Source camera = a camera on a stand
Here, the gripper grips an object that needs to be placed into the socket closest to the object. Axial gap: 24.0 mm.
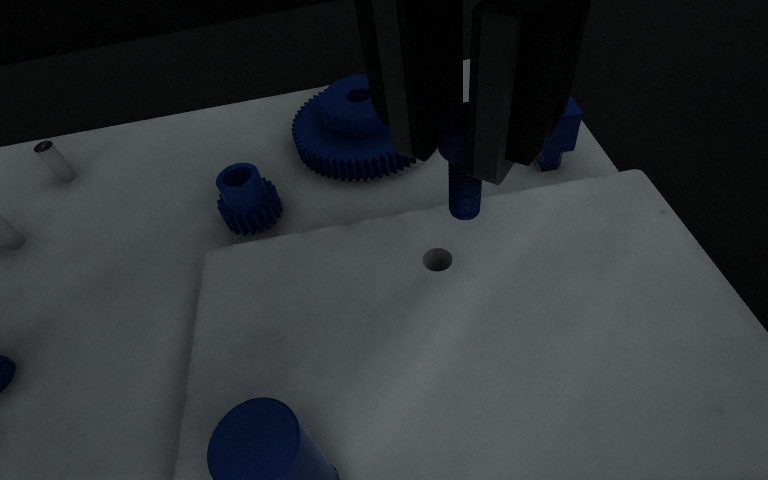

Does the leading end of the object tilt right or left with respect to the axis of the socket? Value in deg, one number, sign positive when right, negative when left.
0.3
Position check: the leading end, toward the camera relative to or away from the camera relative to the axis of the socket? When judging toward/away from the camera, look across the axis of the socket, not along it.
toward
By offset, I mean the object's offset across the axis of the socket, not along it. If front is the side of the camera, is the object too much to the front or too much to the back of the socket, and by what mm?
Too much to the front, 2.1 mm.
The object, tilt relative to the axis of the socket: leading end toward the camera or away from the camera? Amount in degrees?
away, 0.2 degrees
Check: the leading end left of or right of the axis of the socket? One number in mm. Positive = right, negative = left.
7.9
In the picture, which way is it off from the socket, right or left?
right
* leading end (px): (464, 209)
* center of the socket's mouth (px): (437, 259)
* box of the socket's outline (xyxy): [422, 247, 452, 270]
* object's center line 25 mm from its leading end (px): (464, 132)
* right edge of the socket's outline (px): (452, 258)
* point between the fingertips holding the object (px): (464, 119)
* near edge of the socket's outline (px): (437, 271)
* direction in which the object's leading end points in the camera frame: [0.12, 0.64, 0.75]
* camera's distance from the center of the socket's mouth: 14.8 cm
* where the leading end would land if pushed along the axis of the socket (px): (463, 264)
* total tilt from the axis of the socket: 0.4 degrees
